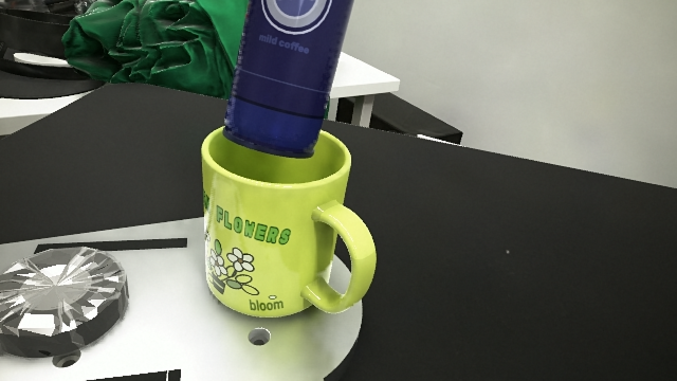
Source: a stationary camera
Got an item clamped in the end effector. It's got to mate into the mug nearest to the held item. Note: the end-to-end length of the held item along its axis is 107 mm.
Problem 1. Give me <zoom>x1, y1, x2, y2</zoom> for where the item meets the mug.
<zoom>150, 0, 460, 310</zoom>
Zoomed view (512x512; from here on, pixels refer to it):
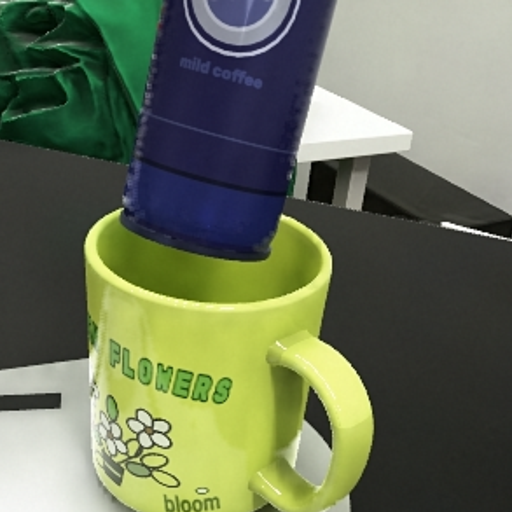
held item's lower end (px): x=195, y=237
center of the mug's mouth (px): x=212, y=244
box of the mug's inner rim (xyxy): [95, 199, 322, 301]
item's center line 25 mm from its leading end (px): x=213, y=162
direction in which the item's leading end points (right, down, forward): [-0.26, 0.93, 0.26]
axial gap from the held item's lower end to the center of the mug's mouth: 8.6 mm
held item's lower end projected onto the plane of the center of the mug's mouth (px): x=194, y=260
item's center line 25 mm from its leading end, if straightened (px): x=200, y=164

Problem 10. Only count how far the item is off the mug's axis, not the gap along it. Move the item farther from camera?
Yes

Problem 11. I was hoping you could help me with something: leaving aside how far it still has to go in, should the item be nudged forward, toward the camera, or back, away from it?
back

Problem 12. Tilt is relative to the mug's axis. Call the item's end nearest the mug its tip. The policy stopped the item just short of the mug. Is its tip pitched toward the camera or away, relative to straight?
Its tip is pitched toward the camera.

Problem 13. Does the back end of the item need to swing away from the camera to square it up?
No

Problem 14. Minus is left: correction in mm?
5.6 mm

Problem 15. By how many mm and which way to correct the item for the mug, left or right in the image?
5.6 mm right
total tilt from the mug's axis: 17°
